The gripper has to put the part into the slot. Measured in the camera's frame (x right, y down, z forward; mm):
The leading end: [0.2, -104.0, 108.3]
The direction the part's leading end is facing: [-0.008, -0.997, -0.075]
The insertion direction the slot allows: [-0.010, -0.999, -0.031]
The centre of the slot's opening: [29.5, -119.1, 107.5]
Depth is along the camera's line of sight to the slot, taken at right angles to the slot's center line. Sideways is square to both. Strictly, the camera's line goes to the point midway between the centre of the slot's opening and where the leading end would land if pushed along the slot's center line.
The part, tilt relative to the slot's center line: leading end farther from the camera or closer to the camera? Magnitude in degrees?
Closer, 2°

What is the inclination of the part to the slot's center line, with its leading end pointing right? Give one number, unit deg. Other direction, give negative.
0

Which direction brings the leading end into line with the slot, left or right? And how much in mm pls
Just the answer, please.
Right, 29.2 mm
